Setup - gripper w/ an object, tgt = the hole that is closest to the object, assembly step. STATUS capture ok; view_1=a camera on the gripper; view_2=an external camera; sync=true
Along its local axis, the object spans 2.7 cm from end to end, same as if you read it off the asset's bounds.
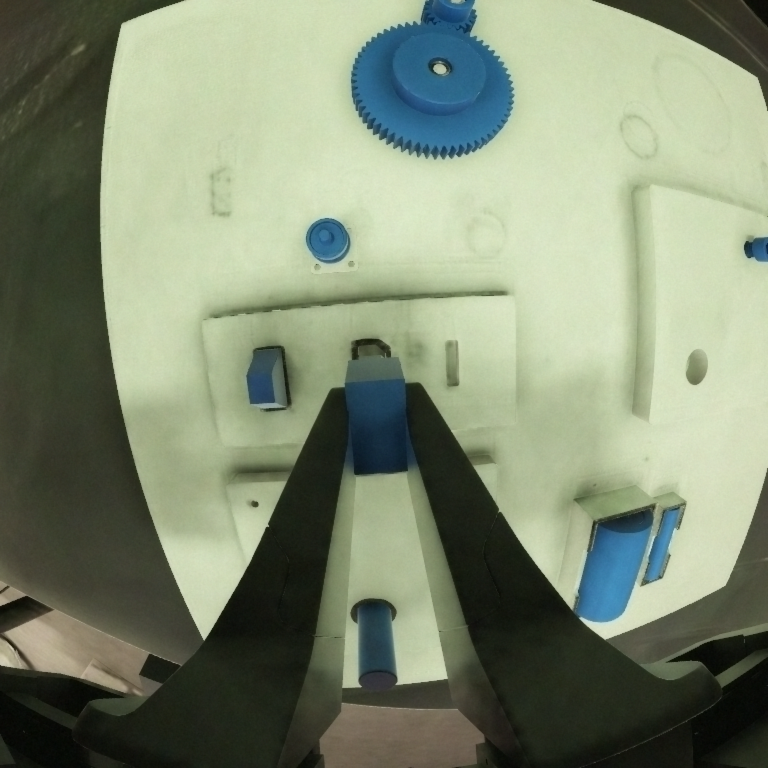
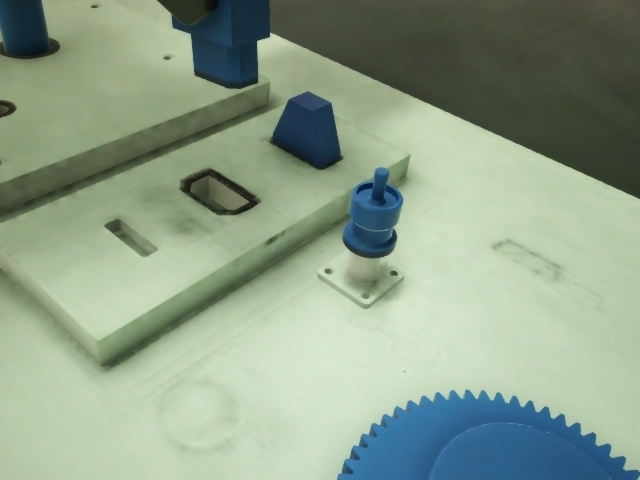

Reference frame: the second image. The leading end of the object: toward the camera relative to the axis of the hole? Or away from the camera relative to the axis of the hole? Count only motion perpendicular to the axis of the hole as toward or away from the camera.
Toward
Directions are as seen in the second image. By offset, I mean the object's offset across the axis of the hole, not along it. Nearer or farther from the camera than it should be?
nearer
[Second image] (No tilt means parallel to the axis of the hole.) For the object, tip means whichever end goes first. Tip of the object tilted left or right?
Right
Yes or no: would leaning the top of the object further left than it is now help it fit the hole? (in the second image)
no
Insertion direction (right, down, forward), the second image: [-0.09, 0.77, 0.63]
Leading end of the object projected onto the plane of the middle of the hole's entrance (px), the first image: (372, 362)
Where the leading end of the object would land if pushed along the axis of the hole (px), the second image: (223, 197)
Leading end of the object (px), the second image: (223, 78)
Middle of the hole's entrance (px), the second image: (216, 193)
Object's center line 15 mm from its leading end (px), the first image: (377, 407)
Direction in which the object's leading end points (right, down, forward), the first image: [-0.04, -0.33, 0.94]
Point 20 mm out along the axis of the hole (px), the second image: (215, 130)
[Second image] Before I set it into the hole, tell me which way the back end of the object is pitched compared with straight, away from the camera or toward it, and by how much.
Away from the camera by 5°
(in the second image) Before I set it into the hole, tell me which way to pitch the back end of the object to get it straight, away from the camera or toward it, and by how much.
Toward the camera by 5°
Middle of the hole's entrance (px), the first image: (373, 370)
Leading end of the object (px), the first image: (375, 385)
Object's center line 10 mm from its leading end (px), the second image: (220, 36)
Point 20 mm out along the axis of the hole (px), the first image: (375, 382)
